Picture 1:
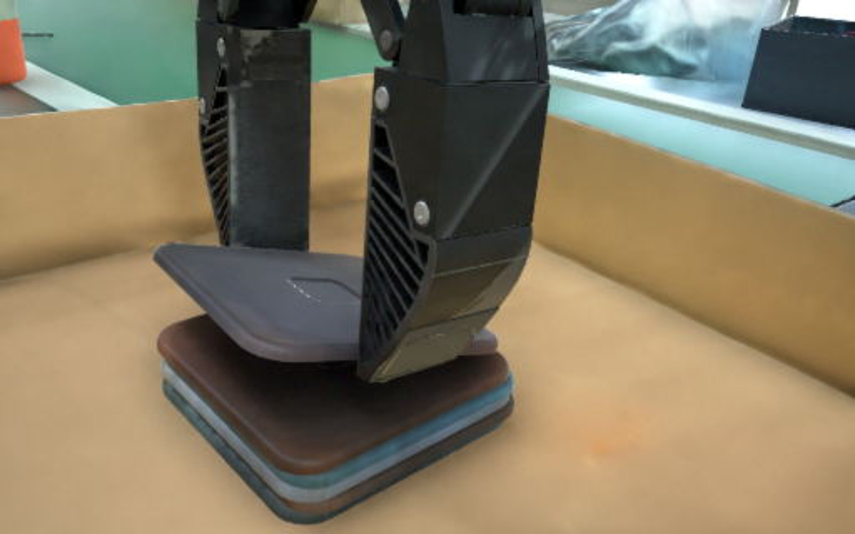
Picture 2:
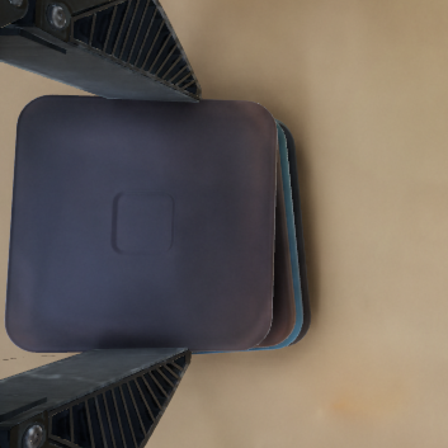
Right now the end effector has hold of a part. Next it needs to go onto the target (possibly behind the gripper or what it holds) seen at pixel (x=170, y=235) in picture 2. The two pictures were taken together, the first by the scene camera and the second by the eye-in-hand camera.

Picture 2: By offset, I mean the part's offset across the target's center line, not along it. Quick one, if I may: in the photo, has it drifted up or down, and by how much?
Up, 5 mm
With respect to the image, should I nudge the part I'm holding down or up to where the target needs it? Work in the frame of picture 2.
down
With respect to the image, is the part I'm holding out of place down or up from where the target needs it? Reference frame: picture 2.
up
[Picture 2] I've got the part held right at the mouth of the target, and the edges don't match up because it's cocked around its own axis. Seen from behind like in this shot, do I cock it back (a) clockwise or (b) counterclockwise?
b
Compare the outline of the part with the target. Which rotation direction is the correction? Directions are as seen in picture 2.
Counterclockwise
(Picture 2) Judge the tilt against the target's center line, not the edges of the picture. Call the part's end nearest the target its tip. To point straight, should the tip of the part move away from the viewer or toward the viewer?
toward
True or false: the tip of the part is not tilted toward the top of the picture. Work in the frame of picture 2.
True
